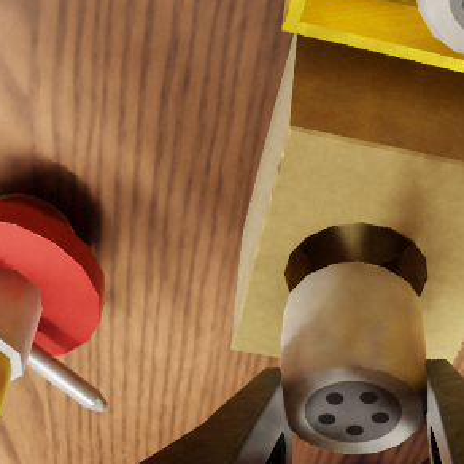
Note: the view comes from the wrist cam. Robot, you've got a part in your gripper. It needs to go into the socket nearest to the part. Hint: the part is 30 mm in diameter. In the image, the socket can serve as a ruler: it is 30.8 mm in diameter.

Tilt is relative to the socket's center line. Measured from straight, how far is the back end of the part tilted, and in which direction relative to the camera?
4°, toward the camera

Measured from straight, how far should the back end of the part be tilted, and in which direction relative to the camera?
4°, away from the camera

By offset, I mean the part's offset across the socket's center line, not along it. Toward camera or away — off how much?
7.2 mm away from the camera.

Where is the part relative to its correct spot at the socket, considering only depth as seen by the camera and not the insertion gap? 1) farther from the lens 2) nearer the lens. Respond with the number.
1

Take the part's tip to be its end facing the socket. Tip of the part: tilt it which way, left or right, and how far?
2° to the left

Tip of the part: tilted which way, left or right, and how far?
2° to the right

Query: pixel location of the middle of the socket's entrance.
(356, 276)

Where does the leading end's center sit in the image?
(354, 309)

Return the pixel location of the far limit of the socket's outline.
(358, 324)

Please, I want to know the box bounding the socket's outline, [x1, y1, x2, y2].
[284, 222, 428, 324]

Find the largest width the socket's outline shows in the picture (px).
144 px

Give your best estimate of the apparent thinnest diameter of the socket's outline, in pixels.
100 px

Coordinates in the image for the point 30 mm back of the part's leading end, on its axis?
(353, 413)

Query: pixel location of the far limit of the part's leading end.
(355, 355)

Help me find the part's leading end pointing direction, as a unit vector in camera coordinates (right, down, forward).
[-0.06, -0.52, 0.85]

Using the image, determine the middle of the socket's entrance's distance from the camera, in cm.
18.7 cm

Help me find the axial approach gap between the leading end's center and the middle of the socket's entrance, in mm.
3.1 mm

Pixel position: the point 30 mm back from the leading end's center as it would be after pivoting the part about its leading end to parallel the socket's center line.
(358, 420)

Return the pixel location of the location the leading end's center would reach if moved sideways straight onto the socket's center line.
(356, 286)

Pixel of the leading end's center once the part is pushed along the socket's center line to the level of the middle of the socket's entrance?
(353, 299)
